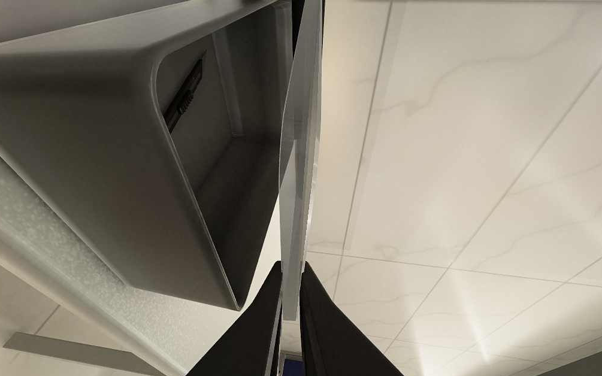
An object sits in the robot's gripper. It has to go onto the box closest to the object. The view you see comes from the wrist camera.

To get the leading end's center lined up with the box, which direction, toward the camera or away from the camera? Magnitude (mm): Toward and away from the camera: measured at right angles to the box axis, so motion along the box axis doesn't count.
Unclear from this view: somewhere between 6.0 mm toward and 7.0 mm away. I'd look again from closer, or from another side.
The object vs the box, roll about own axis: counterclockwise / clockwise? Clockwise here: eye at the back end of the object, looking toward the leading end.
counterclockwise
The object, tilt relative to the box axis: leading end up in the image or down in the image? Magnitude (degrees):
0°
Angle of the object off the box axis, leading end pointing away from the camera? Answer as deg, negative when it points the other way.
-6
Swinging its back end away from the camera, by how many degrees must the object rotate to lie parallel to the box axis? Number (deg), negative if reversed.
-6
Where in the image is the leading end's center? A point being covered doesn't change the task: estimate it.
(298, 134)
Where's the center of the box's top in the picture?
(269, 129)
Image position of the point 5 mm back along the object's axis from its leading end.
(305, 134)
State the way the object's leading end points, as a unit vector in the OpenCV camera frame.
[-1.00, -0.07, 0.01]
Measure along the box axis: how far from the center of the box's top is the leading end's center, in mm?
20.0 mm
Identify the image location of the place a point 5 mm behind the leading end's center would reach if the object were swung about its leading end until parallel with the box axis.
(305, 134)
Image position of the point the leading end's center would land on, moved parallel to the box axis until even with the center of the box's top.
(269, 132)
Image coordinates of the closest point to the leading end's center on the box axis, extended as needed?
(298, 131)
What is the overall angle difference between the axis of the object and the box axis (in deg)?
6°
